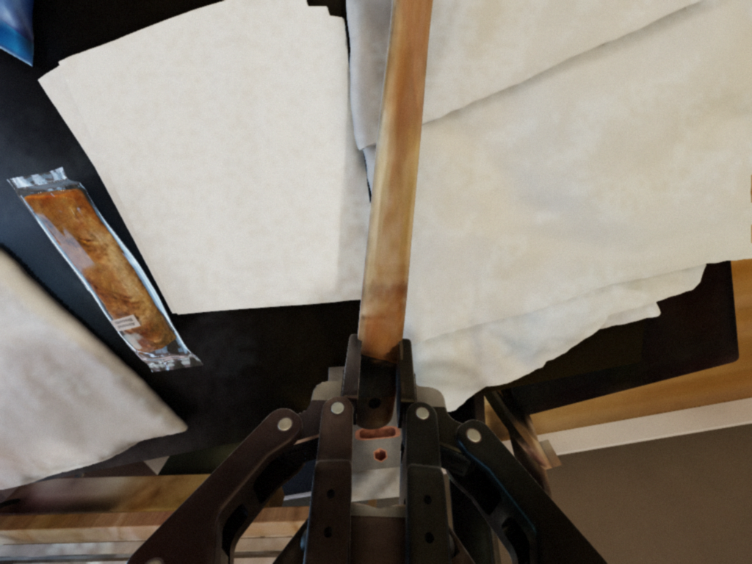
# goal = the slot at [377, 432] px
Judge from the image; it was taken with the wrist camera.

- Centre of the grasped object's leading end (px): (371, 424)
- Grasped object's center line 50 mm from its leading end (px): (377, 356)
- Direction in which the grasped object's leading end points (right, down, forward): [-0.07, 0.91, 0.41]
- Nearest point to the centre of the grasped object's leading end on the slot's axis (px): (378, 406)
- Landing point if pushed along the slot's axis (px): (371, 451)
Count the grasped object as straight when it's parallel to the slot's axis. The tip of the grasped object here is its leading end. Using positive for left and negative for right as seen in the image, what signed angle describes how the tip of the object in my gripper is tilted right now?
3°
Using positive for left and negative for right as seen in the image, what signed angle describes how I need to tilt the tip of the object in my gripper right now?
-3°
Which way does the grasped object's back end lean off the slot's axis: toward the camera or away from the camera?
Away
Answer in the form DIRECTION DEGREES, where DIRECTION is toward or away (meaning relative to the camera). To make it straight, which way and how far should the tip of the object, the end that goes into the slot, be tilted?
away 2
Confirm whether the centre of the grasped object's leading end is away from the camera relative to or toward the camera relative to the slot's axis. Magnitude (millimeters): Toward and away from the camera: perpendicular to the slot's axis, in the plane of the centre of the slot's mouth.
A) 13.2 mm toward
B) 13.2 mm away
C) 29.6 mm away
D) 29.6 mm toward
A
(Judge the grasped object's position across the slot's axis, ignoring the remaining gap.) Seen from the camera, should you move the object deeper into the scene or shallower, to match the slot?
Deeper
